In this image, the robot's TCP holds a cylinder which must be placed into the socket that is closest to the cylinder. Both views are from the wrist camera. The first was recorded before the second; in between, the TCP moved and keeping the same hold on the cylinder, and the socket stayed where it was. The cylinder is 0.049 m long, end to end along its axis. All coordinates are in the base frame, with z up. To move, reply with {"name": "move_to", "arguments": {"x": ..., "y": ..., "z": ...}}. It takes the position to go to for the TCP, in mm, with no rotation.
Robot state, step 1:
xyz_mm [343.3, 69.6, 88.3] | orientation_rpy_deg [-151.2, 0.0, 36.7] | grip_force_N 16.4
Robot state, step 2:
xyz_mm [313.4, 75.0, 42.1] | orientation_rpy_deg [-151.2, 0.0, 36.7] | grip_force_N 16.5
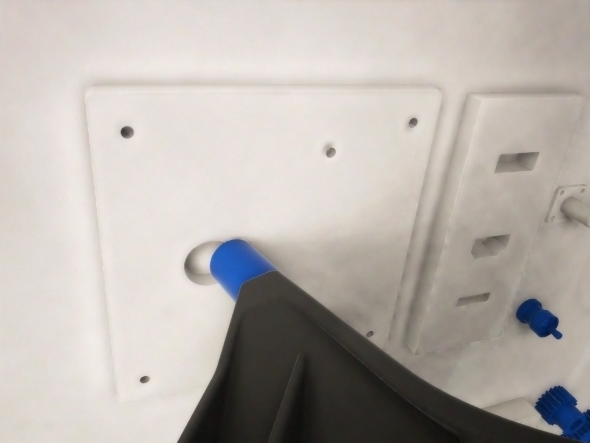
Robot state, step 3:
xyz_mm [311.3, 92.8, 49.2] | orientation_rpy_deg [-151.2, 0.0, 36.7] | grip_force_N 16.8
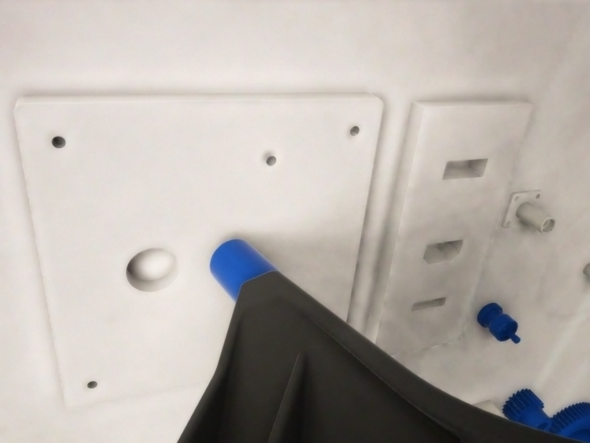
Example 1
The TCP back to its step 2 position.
{"name": "move_to", "arguments": {"x": 313.4, "y": 75.0, "z": 42.1}}
